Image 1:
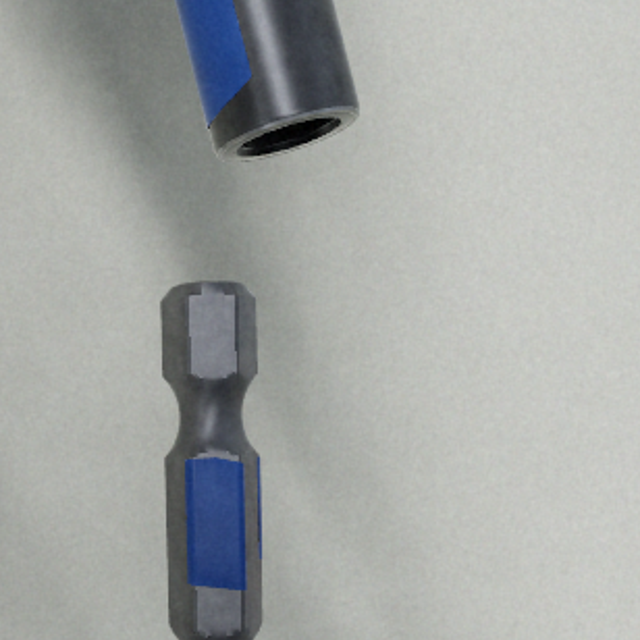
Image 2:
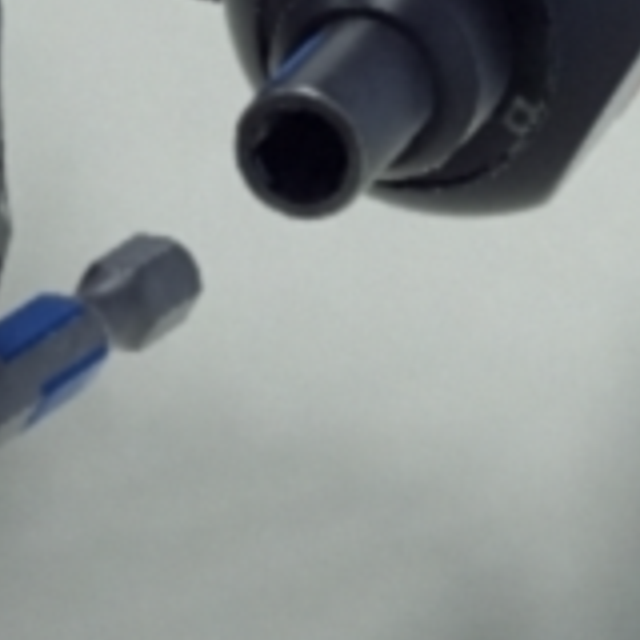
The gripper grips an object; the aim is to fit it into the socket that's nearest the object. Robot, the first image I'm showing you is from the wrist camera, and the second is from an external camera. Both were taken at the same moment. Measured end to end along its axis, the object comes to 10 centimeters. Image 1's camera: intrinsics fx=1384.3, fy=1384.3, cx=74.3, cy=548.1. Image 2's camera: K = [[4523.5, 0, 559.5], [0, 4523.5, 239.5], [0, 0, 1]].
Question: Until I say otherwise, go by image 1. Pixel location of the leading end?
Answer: x=207, y=284
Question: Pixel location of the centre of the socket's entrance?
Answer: x=288, y=137
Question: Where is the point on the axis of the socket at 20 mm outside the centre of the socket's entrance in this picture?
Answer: x=359, y=418
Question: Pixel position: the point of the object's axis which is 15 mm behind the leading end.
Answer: x=212, y=486
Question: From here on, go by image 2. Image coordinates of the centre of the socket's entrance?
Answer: x=299, y=156
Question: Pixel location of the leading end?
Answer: x=169, y=271
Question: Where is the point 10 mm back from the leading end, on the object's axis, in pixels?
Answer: x=88, y=324
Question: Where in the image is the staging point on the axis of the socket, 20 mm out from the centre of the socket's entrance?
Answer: x=201, y=260
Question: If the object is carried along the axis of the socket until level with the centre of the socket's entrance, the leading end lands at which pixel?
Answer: x=206, y=232
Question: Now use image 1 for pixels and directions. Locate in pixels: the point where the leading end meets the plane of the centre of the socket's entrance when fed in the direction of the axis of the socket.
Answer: x=182, y=185
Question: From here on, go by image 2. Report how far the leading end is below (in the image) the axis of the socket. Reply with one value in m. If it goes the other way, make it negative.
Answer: 0.0067
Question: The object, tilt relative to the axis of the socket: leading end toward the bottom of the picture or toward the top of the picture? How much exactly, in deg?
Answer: Up, 2°
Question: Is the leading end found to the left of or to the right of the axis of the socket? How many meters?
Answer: Left, 0.0073 m
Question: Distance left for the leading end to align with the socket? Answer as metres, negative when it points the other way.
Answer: -0.0073
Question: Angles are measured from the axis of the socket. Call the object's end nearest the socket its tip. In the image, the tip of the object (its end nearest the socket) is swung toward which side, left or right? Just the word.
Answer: right
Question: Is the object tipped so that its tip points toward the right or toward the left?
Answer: Its tip points toward the right.
